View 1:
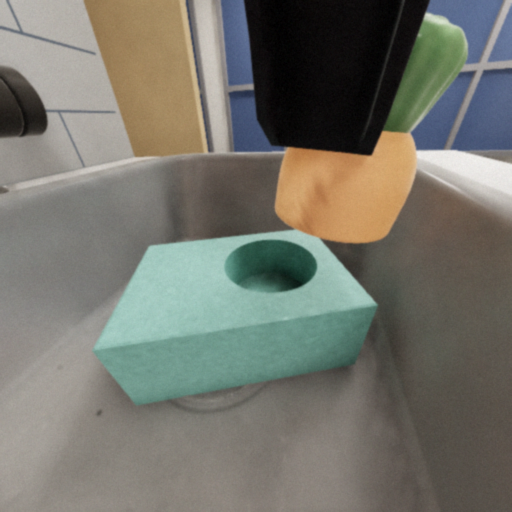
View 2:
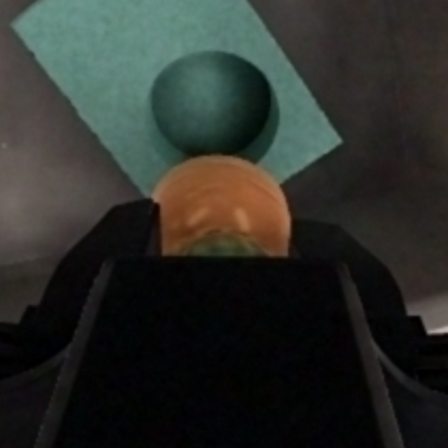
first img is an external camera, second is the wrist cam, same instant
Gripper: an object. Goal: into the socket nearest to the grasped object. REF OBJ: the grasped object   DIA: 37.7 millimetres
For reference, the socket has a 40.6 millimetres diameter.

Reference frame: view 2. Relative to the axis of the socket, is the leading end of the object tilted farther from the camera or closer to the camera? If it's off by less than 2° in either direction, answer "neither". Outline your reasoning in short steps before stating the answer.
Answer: Leading end at (217, 215)
10 mm back along its center line: (219, 235)
If it were straight, that would be at (218, 231)
The difference has a component of 4.9 px farther from the camera
At about 3.55 px/mm, that's 4.9 / 3.55 = 1.4 mm
Its back end leans asin(1.4 / 10) = 8° that way, so its leading end points closer to the camera
Answer: Closer

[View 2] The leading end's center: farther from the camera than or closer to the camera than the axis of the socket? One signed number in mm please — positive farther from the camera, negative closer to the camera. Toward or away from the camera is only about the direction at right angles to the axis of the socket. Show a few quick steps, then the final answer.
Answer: View 2: leading end at (217, 215), socket at (211, 116)
View 1: leading end at (328, 214), socket at (269, 261)
Let g be the gap along the axis, d the offset away from view 2's camera, and s the offset to the right in view 2
s ≈ -0.2 mm
In view 2 it looks 26.7 mm out along the axis: 0.23 g + 0.97 d = 26.7
In view 1 it looks 16.0 mm out along the axis: 0.82 g - 0.2 d + 0.54 s = 16.0
Solving: g = 24.9 mm, d = 21.6 mm
Answer: 21.6

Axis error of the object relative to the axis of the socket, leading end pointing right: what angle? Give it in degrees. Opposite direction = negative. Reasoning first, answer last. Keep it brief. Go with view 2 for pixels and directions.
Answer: Leading end at (217, 215)
10 mm back along its center line: (219, 235)
If it were straight, that would be at (218, 231)
The difference has a component of 0.1 px right
At about 3.92 px/mm, that's 0.1 / 3.92 = 0.0 mm
Its back end leans asin(0.0 / 10) = 0° that way
Answer: 0
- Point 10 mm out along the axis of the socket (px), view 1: (269, 241)
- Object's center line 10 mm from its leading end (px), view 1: (337, 185)
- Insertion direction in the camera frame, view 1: [0.04, 0.84, 0.55]
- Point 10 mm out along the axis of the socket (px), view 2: (212, 125)
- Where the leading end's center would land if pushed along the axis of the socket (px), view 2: (215, 184)
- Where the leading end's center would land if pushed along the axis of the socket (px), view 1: (319, 271)

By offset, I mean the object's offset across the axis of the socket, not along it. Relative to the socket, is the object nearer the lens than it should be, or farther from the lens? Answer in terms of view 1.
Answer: Nearer
